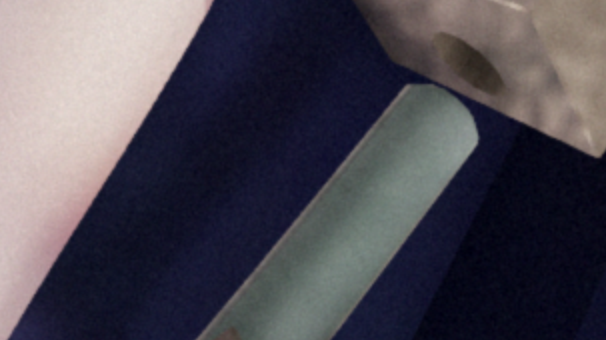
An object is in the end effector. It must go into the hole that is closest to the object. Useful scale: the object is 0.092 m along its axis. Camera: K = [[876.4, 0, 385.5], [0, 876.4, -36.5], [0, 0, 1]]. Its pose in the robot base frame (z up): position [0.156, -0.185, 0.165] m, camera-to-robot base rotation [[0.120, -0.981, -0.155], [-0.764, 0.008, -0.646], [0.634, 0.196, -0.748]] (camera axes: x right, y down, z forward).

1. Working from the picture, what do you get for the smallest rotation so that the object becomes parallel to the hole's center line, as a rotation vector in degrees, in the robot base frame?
[-1, -1, 1]
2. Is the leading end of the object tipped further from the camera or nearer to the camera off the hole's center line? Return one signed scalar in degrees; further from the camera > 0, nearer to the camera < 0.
+1.8
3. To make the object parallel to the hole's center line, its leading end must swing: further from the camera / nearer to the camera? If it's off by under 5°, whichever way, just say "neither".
neither
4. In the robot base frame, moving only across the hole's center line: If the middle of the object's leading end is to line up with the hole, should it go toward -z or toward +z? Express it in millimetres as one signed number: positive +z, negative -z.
-2.2
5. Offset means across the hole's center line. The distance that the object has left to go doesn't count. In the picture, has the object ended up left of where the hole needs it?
No
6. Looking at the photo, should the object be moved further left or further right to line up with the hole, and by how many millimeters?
Further left, 2.3 mm
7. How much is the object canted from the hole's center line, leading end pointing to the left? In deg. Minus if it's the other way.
+0.8
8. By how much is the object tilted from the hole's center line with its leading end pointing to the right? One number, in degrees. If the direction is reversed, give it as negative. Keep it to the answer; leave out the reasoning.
-0.8
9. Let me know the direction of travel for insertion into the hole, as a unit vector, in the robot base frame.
[0.69, -0.72, 0.00]
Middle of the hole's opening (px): [468, 64]
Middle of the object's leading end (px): [449, 104]
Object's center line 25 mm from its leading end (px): [370, 204]
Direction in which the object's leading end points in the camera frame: [0.62, -0.68, 0.39]
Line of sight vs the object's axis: 71.2°
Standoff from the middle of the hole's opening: 9.3 mm
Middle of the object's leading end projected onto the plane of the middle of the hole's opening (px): [478, 70]
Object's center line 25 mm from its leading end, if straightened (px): [368, 203]
